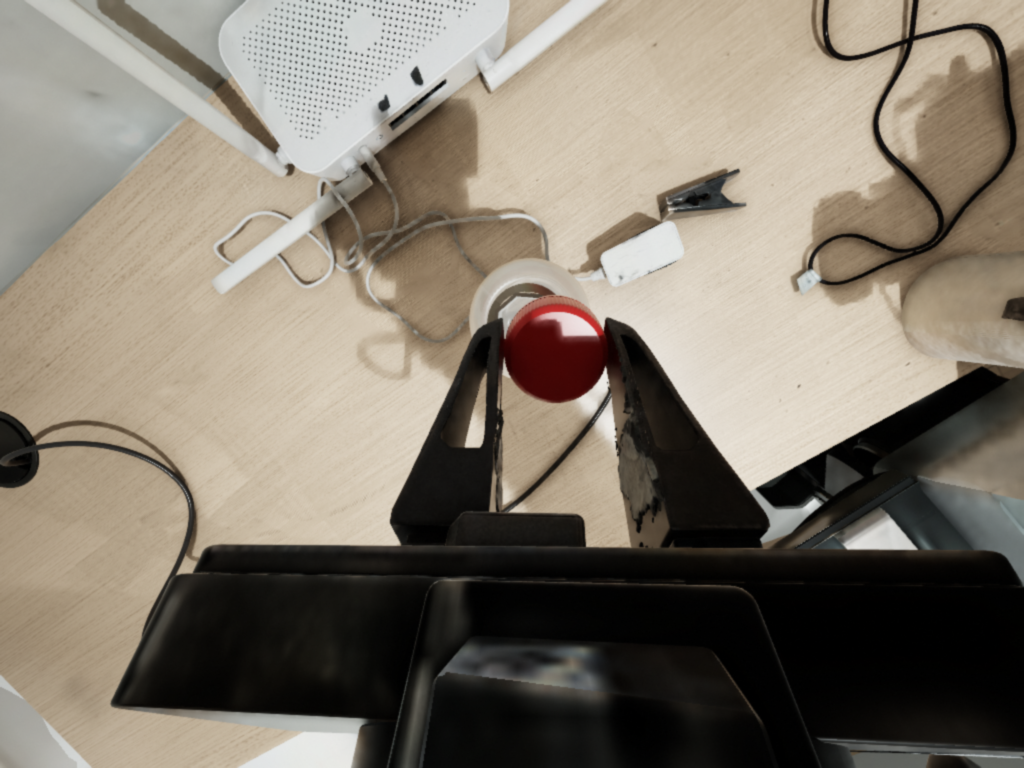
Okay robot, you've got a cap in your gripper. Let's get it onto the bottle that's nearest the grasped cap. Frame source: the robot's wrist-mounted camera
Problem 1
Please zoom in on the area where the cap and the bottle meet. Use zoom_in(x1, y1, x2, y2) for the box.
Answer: zoom_in(460, 210, 680, 430)
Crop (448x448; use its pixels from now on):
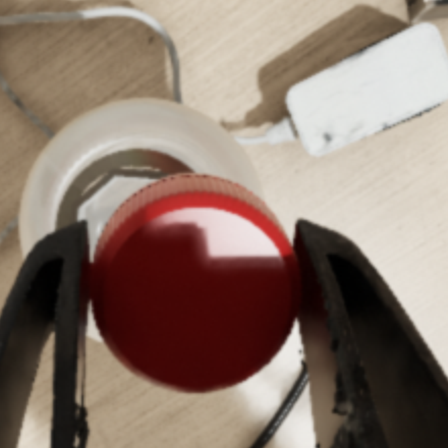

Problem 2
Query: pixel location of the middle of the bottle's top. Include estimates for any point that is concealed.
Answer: [134, 237]

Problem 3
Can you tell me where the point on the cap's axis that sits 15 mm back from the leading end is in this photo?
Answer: [195, 297]

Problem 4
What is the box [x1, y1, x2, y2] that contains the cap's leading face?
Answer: [93, 172, 288, 361]

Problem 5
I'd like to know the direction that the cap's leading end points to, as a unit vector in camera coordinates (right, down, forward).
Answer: [0.05, -0.35, 0.94]

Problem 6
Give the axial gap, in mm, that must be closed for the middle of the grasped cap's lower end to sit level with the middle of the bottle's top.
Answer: Hard to tell from nearly end-on: about 6 to 22 mm. A look from the side would settle it.

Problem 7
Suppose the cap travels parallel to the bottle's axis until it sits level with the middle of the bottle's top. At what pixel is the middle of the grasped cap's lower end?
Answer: [186, 262]

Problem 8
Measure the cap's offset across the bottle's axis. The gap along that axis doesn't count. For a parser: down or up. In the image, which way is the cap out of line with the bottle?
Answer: down

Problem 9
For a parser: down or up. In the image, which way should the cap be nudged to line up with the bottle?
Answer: up

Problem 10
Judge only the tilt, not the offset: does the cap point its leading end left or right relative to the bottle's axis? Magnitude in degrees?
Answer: Left, 1°

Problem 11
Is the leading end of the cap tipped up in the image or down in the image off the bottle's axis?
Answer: Up

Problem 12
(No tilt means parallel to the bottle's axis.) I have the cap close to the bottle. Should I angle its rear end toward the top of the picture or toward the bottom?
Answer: Top

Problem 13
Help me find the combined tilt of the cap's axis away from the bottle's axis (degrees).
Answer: 9°
